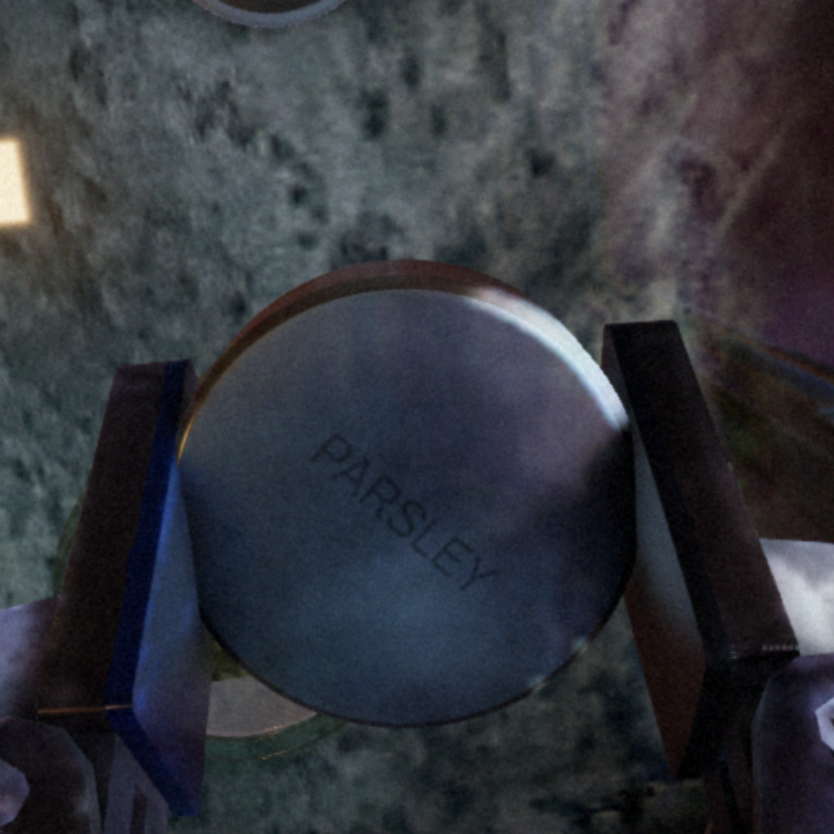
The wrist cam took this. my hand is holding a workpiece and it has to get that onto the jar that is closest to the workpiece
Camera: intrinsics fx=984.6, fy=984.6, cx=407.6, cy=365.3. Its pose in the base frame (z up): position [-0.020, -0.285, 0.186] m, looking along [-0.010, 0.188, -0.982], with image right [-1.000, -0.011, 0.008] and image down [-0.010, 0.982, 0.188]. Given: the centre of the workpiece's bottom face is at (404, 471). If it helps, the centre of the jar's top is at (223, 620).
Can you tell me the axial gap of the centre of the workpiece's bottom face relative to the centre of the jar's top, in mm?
6.2 mm
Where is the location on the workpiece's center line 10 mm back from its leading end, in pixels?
(405, 504)
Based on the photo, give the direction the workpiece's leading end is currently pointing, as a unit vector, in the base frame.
[0.01, -0.02, -1.00]
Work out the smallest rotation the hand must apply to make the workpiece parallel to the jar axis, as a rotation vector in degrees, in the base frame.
[1, 0, 0]
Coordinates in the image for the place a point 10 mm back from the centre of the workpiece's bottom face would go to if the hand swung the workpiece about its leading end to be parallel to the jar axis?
(405, 502)
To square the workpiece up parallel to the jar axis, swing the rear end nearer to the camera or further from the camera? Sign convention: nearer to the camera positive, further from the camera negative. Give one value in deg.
+1
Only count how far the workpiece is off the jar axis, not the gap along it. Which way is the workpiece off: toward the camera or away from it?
Toward the camera, 24.0 mm.
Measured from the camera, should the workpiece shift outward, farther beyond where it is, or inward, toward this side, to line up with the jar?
Outward
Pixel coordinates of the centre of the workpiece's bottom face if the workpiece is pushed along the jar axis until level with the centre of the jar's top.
(404, 454)
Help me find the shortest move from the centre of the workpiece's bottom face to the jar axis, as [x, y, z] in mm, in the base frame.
[20.5, 19.8, 0.0]
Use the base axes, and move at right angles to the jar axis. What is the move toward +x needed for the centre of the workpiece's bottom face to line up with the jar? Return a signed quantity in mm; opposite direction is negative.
+20.5
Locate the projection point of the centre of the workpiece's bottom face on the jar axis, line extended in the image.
(213, 645)
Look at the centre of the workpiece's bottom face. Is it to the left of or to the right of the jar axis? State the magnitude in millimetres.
Right, 15.4 mm
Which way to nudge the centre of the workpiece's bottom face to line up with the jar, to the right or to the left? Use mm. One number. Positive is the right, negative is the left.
-15.4
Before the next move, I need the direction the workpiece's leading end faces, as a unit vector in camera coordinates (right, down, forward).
[-0.01, -0.21, 0.98]
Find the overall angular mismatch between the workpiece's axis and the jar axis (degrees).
1°
